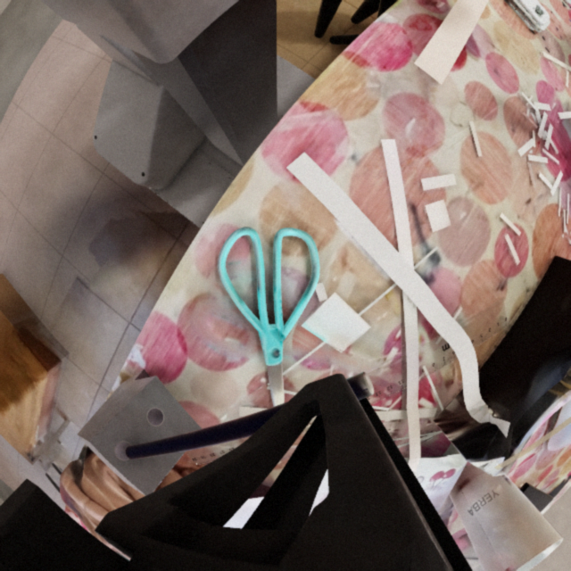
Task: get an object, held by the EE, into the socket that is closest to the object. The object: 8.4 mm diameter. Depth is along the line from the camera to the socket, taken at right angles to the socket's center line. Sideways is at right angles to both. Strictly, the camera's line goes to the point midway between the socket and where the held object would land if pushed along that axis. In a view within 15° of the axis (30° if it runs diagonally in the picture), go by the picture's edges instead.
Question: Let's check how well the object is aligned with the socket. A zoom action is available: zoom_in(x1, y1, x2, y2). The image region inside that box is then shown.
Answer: zoom_in(90, 380, 190, 480)
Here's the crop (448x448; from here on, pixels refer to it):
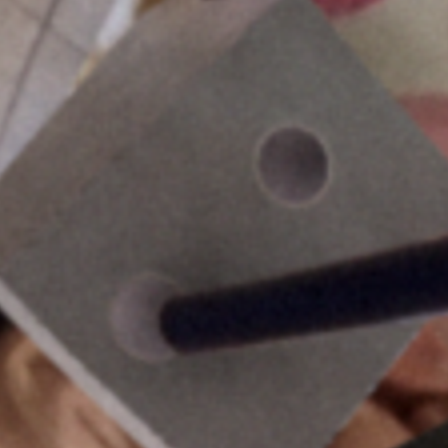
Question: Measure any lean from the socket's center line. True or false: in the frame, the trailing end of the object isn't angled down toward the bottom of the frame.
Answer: True
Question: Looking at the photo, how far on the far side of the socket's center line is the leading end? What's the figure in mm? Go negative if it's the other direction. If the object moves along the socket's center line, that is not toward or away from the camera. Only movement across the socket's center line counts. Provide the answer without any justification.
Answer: +2.9
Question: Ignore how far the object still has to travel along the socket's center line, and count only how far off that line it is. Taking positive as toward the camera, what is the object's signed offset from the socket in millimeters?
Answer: -2.9 mm
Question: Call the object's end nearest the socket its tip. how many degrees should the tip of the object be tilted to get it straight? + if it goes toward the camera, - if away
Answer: -7°
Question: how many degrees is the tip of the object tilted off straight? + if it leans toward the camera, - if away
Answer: +7°
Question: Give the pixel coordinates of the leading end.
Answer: (184, 325)
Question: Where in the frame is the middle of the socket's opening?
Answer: (151, 317)
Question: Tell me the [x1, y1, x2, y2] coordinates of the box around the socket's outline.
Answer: [112, 277, 190, 358]
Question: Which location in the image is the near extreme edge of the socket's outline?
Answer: (114, 301)
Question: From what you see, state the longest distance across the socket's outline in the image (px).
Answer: 83 px
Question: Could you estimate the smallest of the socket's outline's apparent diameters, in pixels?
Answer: 76 px
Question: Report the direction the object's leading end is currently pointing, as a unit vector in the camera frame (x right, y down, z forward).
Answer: [-0.84, 0.46, 0.30]
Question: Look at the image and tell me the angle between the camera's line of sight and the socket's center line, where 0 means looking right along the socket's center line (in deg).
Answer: 19°
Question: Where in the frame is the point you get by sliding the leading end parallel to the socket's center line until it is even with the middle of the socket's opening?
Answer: (173, 321)
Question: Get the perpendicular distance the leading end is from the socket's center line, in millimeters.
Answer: 3.0 mm
